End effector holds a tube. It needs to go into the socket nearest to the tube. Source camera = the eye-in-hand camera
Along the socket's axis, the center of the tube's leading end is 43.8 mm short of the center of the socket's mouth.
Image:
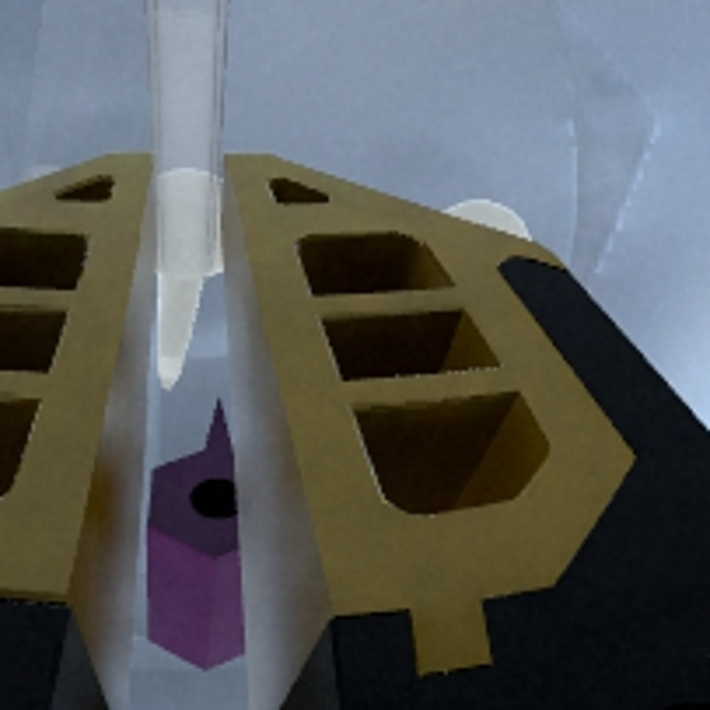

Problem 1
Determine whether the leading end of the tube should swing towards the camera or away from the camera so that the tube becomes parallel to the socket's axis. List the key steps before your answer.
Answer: If it were straight, the tube would be seen about 53° from end-on
It's seen about 33° from end-on
Its back end leans 53 - 33 = 20° towards the camera, so its leading end points away from the camera
=> towards
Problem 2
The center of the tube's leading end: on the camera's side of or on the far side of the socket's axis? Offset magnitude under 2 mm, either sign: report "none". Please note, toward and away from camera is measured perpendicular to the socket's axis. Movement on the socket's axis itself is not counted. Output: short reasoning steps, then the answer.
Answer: Leading end at (185, 259), socket at (217, 498)
Gap along the axis ≈ 43.8 mm
Pushed straight in, it lands at (179, 489)
Its miss has a component of 7.6 px away from the camera
Scale that way ≈ 5.11 px/mm
Offset = 7.6 / 5.11 = 1.5 mm
=> none
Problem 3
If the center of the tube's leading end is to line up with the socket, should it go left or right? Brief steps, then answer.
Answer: Leading end at (185, 259), socket at (217, 498)
Gap along the axis ≈ 43.8 mm
Pushed straight in, it lands at (179, 489)
Its miss has a component of 38.1 px left
Scale that way ≈ 6.92 px/mm
Offset = 38.1 / 6.92 = 5.5 mm
=> right
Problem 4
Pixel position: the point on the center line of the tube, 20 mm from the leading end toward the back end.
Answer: (185, 151)
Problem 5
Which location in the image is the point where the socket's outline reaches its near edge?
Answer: (216, 519)
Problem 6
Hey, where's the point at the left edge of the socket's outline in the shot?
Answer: (189, 497)
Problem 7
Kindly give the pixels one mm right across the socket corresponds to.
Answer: 6.9
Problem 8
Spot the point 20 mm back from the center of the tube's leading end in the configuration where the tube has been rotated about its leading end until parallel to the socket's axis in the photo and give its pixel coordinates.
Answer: (188, 110)
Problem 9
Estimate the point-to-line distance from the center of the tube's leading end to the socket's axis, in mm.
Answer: 5.7
